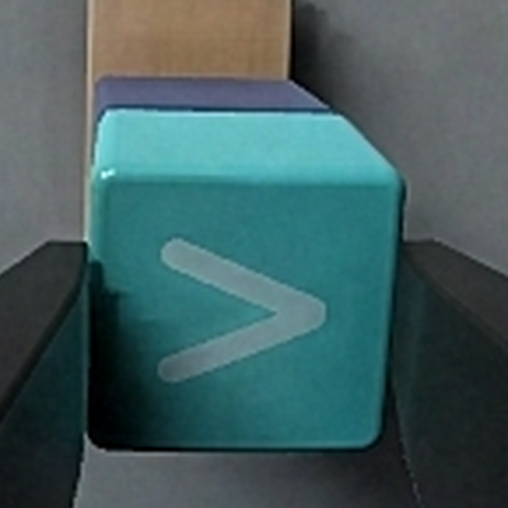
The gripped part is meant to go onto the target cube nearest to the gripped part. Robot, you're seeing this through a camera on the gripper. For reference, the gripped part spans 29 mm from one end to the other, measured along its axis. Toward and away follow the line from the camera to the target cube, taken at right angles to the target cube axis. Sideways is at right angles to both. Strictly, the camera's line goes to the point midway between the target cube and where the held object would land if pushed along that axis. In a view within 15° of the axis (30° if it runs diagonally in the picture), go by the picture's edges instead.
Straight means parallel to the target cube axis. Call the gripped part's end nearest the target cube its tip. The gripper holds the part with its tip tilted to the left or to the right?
The tip is tilted to the right.
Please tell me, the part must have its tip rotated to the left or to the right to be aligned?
To the left.
